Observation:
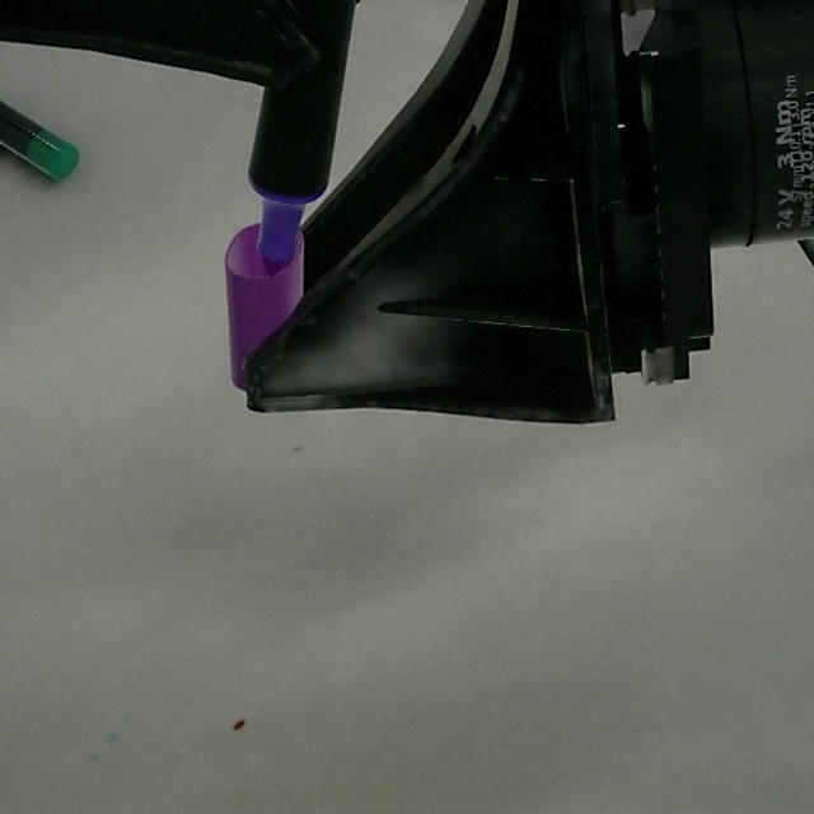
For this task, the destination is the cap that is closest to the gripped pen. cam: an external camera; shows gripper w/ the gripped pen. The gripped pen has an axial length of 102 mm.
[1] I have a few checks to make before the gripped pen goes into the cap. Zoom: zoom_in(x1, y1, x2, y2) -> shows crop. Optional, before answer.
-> zoom_in(130, 140, 380, 390)
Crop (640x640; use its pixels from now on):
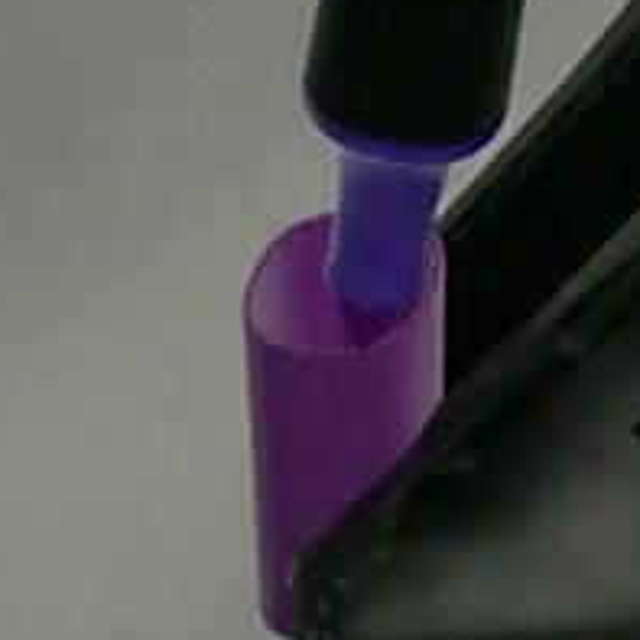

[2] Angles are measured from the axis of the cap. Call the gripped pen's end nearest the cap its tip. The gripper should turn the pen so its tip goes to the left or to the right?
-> So the tip goes to the right.

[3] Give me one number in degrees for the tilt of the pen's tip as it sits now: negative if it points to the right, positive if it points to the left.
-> +10°

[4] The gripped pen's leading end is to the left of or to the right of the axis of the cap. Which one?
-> Right

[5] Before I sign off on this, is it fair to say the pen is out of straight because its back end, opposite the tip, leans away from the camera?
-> No

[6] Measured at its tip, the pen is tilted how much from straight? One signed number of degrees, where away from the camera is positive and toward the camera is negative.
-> +3°

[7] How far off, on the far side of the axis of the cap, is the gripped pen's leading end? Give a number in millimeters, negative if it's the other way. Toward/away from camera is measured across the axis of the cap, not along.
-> -17

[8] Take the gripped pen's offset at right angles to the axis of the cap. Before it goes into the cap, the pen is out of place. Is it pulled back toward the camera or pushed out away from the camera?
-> Pulled back

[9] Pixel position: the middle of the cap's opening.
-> (343, 279)

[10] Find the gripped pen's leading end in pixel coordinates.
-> (361, 351)

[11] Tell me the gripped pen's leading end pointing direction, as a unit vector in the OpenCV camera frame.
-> [-0.18, 0.82, 0.55]

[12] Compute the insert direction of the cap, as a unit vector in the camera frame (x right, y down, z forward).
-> [-0.01, 0.85, 0.52]

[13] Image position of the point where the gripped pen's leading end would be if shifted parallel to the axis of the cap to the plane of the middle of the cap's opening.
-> (362, 375)

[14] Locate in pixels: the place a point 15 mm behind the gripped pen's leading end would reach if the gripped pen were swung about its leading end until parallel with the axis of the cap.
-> (357, 191)

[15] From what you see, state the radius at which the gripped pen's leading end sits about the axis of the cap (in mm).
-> 17
